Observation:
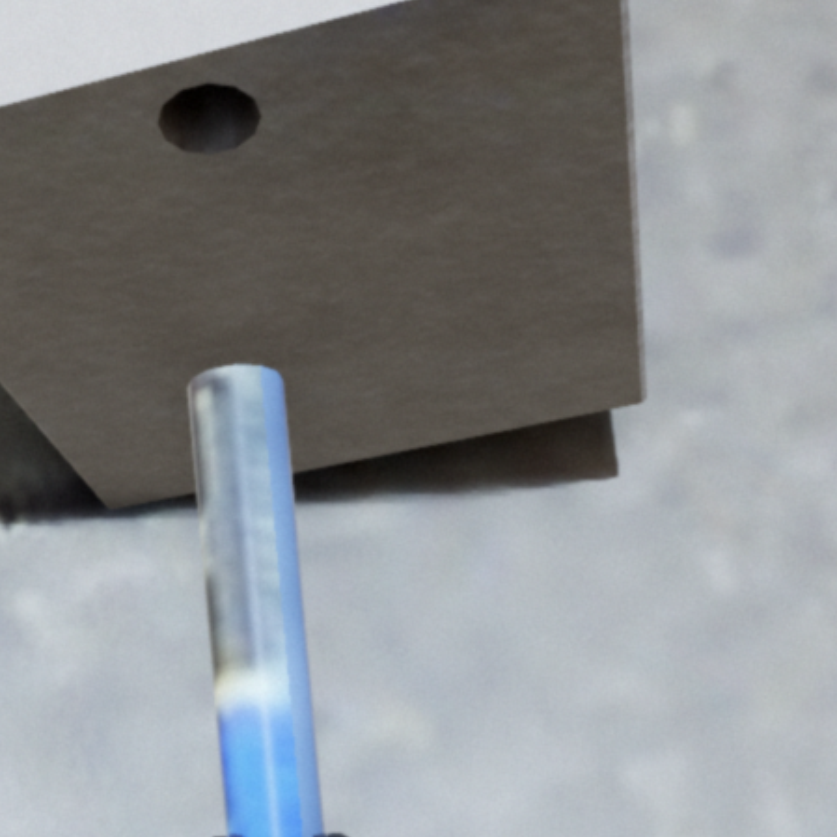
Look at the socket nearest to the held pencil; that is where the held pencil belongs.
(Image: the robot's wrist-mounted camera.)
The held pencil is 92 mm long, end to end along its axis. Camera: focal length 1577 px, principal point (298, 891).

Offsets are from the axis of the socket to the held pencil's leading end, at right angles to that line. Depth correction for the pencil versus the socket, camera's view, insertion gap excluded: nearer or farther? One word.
nearer
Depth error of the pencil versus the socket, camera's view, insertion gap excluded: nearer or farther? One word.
farther
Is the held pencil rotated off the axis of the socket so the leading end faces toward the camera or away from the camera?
toward
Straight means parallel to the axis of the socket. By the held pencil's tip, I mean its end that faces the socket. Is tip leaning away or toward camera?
toward
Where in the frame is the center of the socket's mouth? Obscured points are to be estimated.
(209, 120)
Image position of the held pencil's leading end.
(235, 384)
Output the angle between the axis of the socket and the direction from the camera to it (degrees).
52.3
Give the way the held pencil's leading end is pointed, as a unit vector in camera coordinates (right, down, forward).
[-0.09, -0.99, 0.07]
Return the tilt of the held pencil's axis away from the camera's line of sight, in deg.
68.2
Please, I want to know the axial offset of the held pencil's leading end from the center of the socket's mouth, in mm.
24.8
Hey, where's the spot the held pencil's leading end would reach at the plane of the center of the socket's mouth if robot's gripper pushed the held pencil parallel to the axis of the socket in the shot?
(211, 133)
